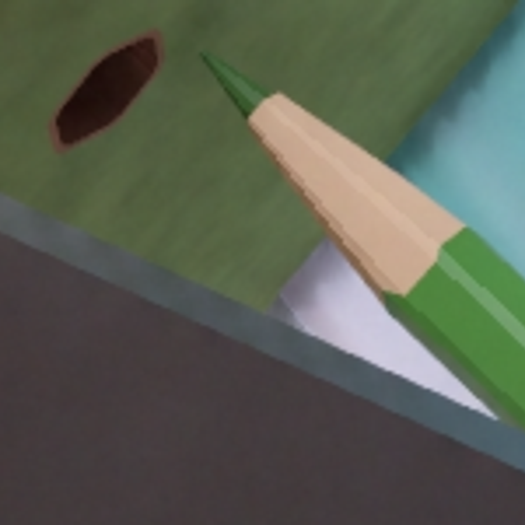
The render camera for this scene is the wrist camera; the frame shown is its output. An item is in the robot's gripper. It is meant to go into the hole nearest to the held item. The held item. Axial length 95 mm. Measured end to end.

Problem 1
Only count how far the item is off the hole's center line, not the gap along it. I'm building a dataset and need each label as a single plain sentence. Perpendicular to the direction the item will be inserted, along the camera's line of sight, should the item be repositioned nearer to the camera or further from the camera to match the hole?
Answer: It should be repositioned nearer to the camera.
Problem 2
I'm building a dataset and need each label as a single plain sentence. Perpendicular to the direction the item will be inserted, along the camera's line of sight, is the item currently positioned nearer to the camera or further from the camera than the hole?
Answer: It is positioned further from the camera.
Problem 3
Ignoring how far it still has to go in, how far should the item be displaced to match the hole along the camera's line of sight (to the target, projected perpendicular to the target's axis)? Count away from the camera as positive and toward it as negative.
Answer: -1.8 mm
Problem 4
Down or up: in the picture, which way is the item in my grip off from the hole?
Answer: up
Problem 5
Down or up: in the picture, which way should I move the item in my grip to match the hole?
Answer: down
